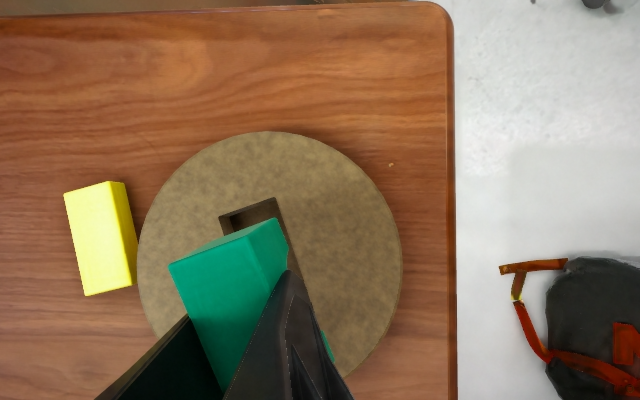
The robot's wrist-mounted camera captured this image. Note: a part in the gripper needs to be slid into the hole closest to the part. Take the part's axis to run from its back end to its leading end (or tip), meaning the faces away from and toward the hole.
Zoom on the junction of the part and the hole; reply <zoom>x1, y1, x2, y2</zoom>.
<zoom>140, 110, 430, 400</zoom>
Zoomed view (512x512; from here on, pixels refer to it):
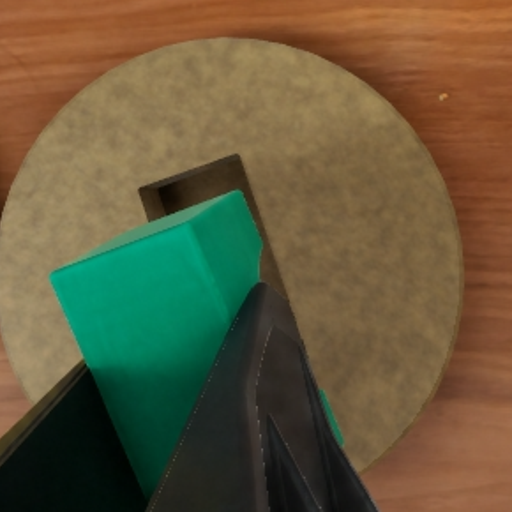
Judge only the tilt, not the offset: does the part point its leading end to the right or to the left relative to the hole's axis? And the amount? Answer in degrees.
Right, 6 degrees
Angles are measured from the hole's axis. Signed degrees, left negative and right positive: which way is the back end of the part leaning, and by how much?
-6°
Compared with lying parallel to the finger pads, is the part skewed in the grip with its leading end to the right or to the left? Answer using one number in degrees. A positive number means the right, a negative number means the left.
1
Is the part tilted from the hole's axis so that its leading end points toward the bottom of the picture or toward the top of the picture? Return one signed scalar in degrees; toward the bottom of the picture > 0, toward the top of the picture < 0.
-11
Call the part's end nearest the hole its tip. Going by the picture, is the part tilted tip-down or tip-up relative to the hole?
tip-up
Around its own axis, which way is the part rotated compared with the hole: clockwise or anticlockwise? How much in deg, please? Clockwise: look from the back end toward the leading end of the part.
Anticlockwise, 1 degree
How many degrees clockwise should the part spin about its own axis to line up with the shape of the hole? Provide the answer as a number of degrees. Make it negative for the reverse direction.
1
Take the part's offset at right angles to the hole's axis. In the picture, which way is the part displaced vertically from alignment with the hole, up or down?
Down
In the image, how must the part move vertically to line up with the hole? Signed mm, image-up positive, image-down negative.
+8 mm
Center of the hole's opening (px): (222, 273)
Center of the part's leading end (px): (234, 336)
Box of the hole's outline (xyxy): [137, 152, 310, 396]
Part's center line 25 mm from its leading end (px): (192, 394)
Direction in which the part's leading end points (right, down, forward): [0.18, -0.15, 0.97]
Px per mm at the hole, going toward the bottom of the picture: 3.5
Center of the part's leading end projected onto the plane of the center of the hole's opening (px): (263, 302)
